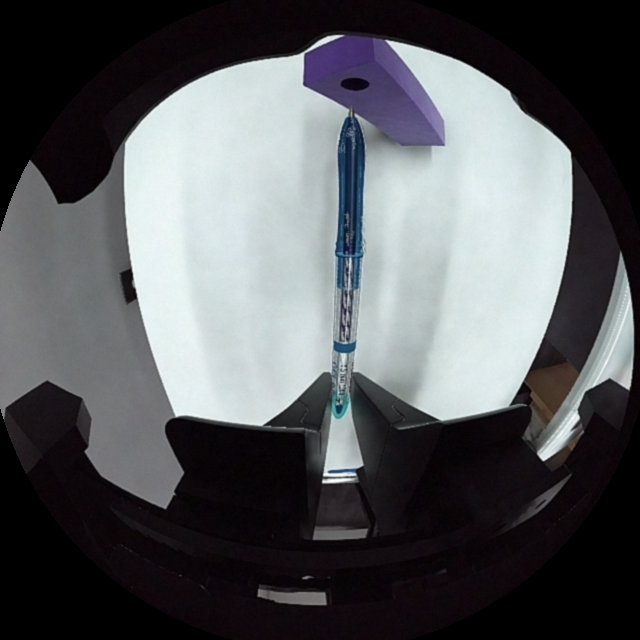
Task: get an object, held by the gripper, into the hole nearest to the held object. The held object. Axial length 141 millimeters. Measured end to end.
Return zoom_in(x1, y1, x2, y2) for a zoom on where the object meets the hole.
zoom_in(250, 20, 430, 200)
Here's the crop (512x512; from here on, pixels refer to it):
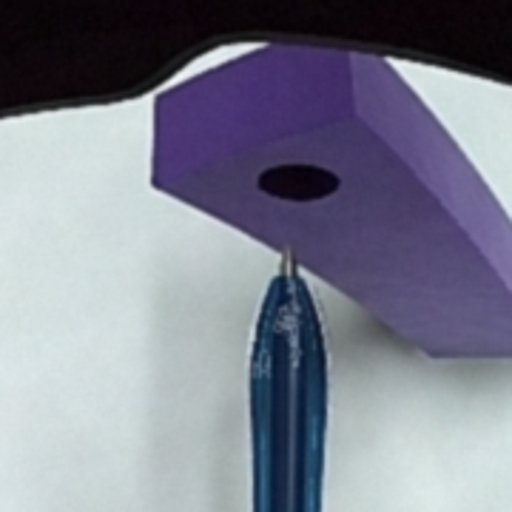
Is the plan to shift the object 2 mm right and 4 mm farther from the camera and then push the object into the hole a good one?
Yes. It's already straight, so go ahead.
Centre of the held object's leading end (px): (287, 244)
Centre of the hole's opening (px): (299, 183)
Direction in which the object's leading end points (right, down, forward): [0.00, -0.89, -0.45]
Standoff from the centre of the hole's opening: 13 mm
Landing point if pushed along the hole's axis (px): (286, 166)
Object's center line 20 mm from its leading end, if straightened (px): (288, 385)
